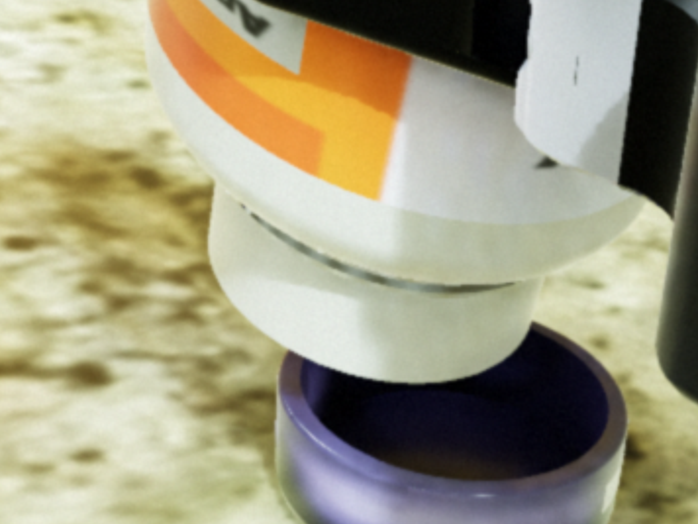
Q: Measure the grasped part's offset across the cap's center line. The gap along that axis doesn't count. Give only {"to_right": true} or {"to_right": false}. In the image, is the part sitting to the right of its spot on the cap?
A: {"to_right": false}
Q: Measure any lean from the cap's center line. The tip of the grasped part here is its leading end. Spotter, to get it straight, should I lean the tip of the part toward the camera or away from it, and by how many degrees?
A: Toward the camera, 9°
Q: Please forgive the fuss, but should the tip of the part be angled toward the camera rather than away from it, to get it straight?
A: Yes
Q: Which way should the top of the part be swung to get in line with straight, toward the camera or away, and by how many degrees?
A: Away from the camera, 9°
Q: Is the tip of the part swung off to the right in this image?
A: No.
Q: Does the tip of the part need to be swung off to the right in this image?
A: Yes.
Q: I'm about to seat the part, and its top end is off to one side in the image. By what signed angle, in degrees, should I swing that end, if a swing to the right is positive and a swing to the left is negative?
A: -7°
